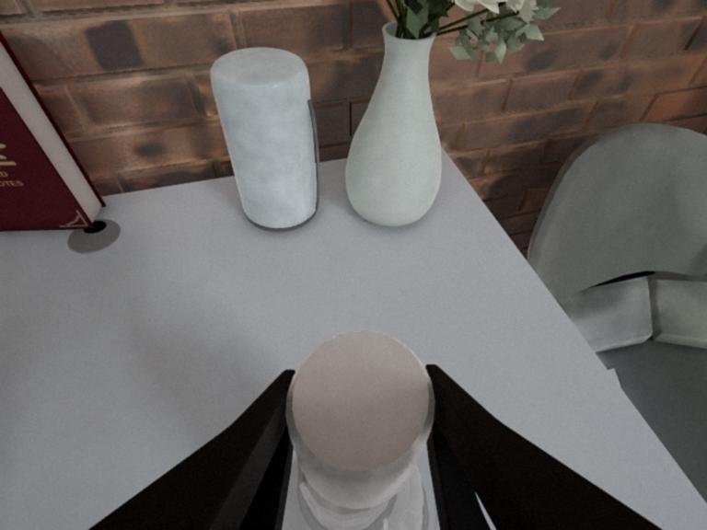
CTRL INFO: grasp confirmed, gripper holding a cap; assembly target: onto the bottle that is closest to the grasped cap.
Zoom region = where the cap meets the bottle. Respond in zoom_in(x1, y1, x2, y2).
zoom_in(230, 270, 490, 530)
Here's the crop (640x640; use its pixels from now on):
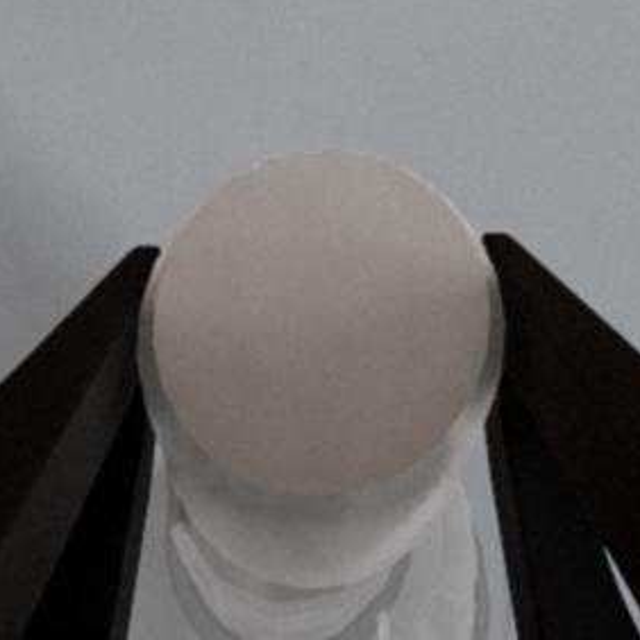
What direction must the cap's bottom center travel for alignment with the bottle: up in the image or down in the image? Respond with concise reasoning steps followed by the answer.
Bottom at (318, 404), bottle at (291, 468)
Gap along the axis ≈ 14.1 mm
Pushed straight on, it lands at (315, 438)
Its miss has a component of 30.0 px up in the image
Scale that way ≈ 8.33 px/mm
Offset = 30.0 / 8.33 = 3.6 mm
Answer: down
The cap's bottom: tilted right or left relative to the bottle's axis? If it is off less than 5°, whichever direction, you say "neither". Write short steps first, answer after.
Bottom at (318, 404)
20 mm back along its center line: (320, 342)
If it were straight, that would be at (323, 343)
The difference has a component of 3.6 px left
At about 9.72 px/mm, that's 3.6 / 9.72 = 0.4 mm
Its top leans asin(0.4 / 20) = 1° that way, so its bottom points right
Answer: neither
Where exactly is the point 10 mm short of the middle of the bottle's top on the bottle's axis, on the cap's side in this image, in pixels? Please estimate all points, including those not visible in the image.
(291, 446)
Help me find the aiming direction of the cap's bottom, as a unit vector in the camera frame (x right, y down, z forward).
[0.00, 0.65, 0.76]
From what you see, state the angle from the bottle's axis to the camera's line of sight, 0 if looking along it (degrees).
14°
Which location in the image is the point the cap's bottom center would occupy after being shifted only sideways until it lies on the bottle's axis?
(291, 436)
